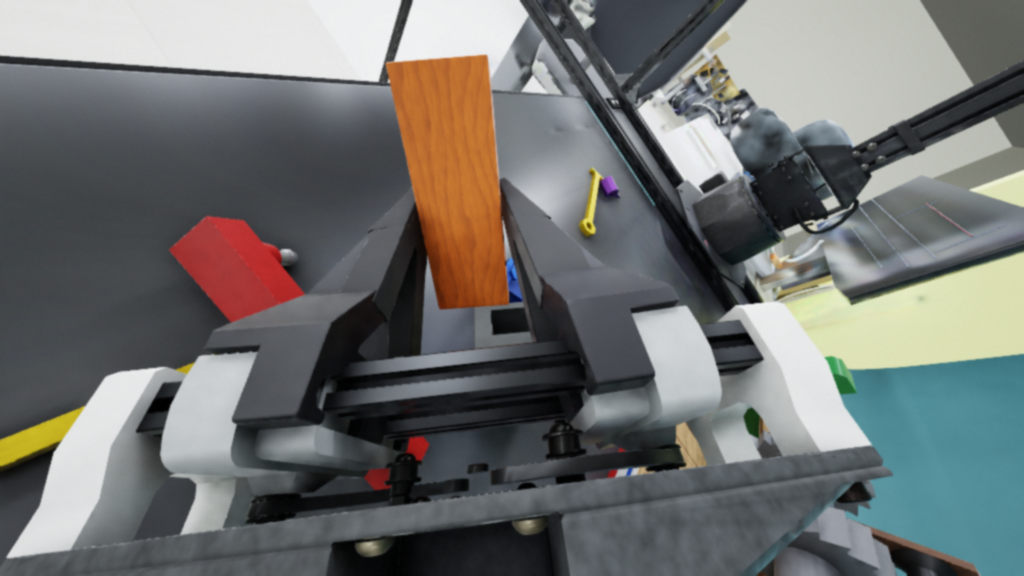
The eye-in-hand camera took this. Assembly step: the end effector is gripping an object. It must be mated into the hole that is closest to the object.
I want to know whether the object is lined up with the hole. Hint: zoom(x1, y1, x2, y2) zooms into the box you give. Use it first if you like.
zoom(250, 0, 700, 450)
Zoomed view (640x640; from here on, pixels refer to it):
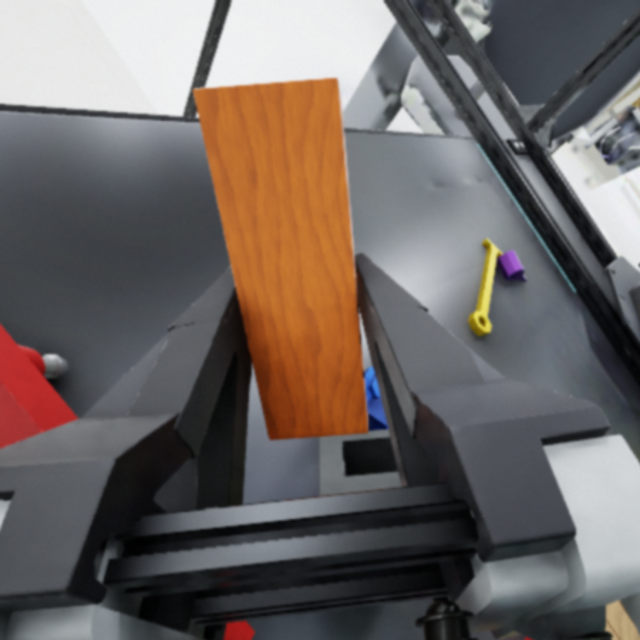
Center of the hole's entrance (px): (385, 454)
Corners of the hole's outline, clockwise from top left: (341, 441), (424, 434), (432, 468), (343, 476)
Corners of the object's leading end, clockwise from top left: (275, 426), (368, 419), (368, 434), (269, 441)
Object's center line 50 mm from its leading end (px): (296, 261)
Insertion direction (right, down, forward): [0.03, 0.69, 0.72]
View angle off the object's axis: 63 deg
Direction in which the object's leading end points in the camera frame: [0.07, 0.90, 0.42]
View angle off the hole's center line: 37 deg
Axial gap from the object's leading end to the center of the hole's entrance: 36.6 mm
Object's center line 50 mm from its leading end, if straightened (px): (294, 285)
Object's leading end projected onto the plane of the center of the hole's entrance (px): (331, 494)
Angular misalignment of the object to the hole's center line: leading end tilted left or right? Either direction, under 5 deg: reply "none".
none
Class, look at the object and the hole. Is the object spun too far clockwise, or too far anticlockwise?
clockwise
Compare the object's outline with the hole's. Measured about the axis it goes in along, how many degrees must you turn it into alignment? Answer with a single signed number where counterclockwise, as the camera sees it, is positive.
+3 degrees
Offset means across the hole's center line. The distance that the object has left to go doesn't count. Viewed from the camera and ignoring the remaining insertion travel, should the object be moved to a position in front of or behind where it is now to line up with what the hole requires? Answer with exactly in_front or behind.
behind
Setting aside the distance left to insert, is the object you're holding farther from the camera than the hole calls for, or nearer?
Nearer
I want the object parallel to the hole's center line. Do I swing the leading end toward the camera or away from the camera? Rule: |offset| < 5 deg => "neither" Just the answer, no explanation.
Away
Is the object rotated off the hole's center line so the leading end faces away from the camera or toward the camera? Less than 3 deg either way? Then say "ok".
Toward
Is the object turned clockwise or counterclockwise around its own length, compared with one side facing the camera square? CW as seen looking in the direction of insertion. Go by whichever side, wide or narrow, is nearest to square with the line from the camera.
Clockwise
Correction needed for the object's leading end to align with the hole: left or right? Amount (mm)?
Right, 22.1 mm
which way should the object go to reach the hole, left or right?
right
